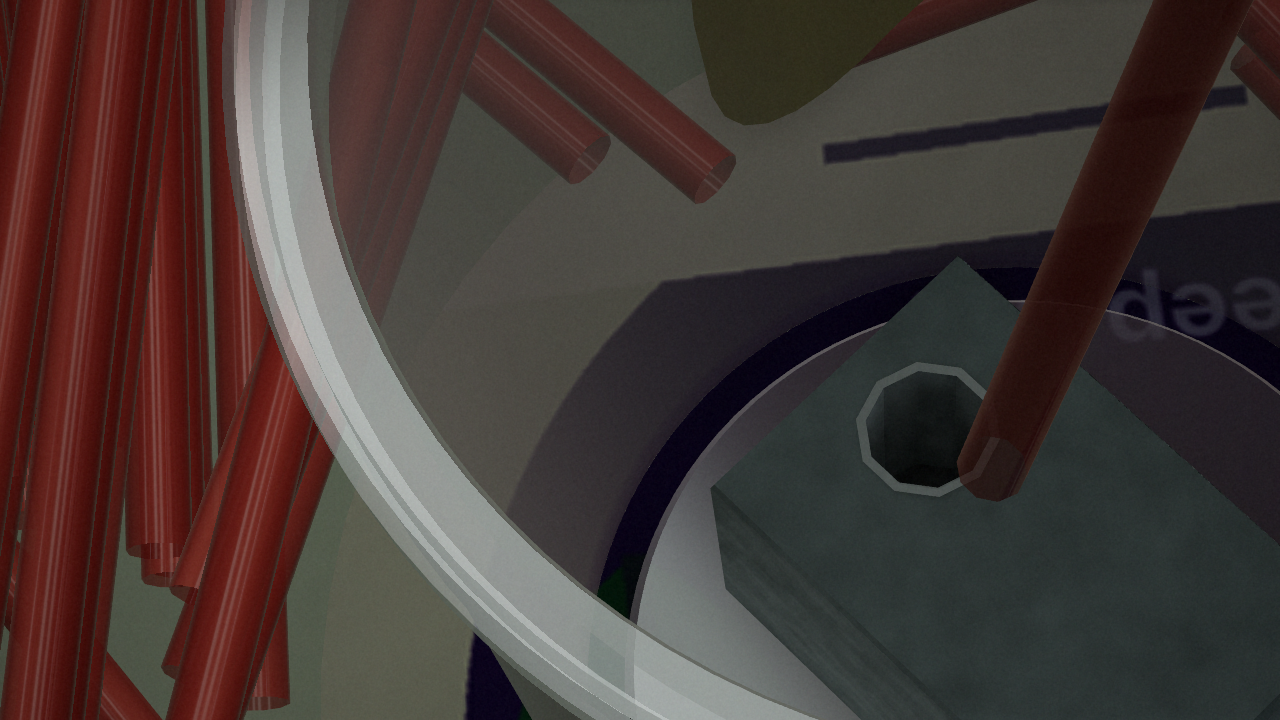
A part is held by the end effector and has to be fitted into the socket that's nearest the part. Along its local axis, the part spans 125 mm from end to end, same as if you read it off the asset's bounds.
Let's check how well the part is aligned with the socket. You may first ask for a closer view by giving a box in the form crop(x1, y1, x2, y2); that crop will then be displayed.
crop(800, 250, 1190, 640)
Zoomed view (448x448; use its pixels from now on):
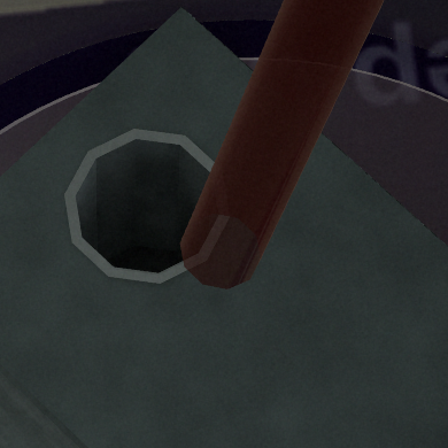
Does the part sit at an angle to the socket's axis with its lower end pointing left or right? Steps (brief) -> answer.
Lower end at (220, 251)
30 mm back along its center line: (303, 68)
If it were straight, that would be at (230, 87)
The difference has a component of 71.6 px right
At about 16.39 px/mm, that's 71.6 / 16.39 = 4.4 mm
Its upper end leans asin(4.4 / 30) = 8° that way, so its lower end points left
=> Left
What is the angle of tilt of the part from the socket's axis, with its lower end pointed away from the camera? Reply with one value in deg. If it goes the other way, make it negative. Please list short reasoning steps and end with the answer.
If it were straight, the part would be seen about 20° from end-on
It's seen about 24° from end-on
Its upper end leans 24 - 20 = 4° farther from the camera, so its lower end points closer to the camera
=> -4
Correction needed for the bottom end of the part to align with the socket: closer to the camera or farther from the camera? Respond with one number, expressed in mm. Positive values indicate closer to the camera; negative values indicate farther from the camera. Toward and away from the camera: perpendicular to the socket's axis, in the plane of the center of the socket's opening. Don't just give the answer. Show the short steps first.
Lower end at (220, 251), socket at (147, 205)
Gap along the axis ≈ 1.8 mm
Pushed straight in, it lands at (219, 260)
Its miss has a component of 51.4 px closer to the camera
Scale that way ≈ 13.74 px/mm
Offset = 51.4 / 13.74 = 3.7 mm
=> -3.7
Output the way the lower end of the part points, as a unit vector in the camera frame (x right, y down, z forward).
[-0.08, 0.40, 0.91]
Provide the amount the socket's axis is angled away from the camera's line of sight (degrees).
20°
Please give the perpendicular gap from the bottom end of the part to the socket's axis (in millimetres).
6.3 mm
